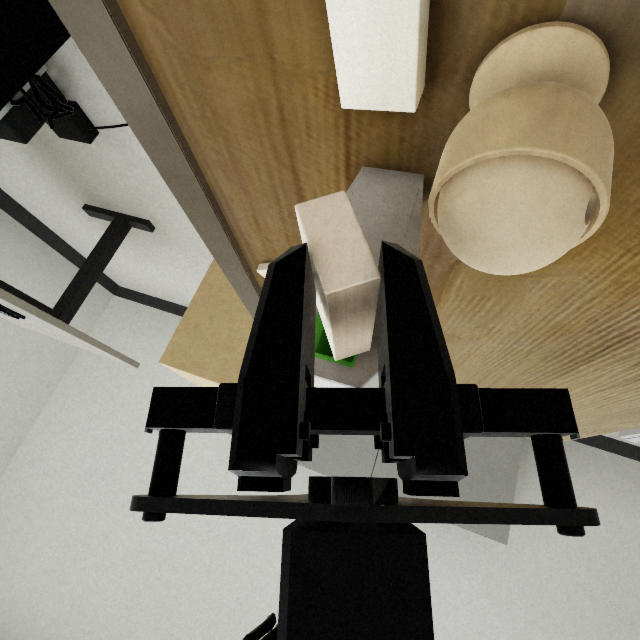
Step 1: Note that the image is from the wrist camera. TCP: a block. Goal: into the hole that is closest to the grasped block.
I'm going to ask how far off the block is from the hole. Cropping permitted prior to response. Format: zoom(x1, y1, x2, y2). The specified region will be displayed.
zoom(220, 200, 430, 410)
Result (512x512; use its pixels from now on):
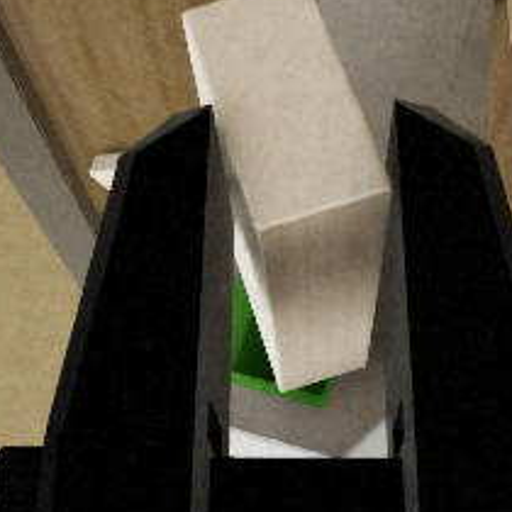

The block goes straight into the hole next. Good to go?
Not yet. Swing the block's rear end 3 deg to the left and 3 deg further from the camera, pivoting on its leading end. Twist it 35 deg clockwise, as seen from its rear end. Shift the block 2.8 mm further from the camera. Then guide it straight in.

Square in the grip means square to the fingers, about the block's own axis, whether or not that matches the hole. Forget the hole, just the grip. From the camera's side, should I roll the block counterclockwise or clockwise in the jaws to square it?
clockwise

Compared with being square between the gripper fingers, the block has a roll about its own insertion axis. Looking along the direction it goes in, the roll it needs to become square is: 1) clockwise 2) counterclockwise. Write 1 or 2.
1
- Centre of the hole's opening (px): [297, 290]
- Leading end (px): [295, 299]
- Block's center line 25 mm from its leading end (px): [291, 235]
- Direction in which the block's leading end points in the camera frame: [0.08, 0.38, 0.92]
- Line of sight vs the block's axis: 22 deg
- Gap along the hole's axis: 2.6 mm
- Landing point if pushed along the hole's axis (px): [297, 306]
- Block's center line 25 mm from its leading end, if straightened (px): [280, 230]
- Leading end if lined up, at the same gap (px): [296, 284]
